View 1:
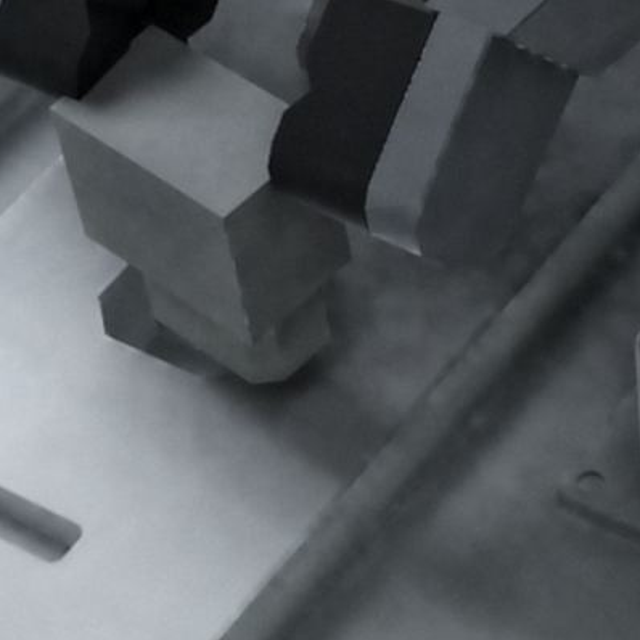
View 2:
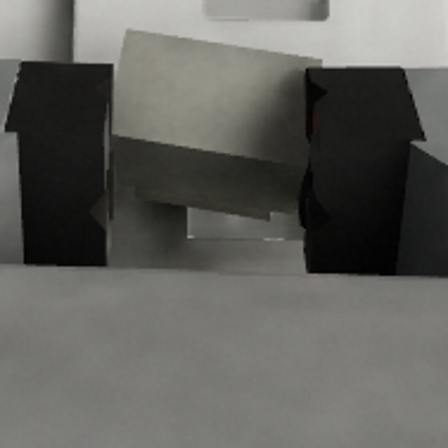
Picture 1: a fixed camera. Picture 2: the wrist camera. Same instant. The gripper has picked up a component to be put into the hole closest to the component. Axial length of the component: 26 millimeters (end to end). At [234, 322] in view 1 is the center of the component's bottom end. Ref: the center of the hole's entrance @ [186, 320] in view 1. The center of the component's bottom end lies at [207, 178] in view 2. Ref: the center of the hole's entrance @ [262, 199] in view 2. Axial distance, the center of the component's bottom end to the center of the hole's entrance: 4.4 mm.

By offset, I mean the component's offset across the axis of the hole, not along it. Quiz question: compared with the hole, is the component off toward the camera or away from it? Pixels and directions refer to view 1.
Toward it
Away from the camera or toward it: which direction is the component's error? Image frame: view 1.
Toward the camera.
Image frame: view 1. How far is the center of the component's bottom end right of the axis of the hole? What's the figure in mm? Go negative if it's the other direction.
4.1
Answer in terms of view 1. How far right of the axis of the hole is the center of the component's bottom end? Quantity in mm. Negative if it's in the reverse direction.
4.1
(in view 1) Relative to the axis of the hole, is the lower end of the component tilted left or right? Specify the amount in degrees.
right, 1°
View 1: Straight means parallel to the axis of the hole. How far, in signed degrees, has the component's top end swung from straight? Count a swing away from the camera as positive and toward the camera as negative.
-3°
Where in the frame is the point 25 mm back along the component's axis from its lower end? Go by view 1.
[189, 128]
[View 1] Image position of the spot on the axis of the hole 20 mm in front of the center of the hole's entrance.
[153, 161]
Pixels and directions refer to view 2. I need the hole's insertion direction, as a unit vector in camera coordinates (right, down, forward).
[0.04, 0.37, 0.93]
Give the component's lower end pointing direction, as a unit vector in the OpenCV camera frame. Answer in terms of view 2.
[0.06, 0.42, 0.90]
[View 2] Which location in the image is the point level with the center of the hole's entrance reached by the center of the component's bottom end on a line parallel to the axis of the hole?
[205, 187]
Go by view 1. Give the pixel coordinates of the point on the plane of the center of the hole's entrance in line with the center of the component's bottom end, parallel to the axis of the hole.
[240, 356]
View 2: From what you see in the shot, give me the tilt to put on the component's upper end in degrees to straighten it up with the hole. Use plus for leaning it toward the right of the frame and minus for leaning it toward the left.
2°
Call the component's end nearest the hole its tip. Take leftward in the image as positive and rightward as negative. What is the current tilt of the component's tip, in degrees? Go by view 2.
-2°
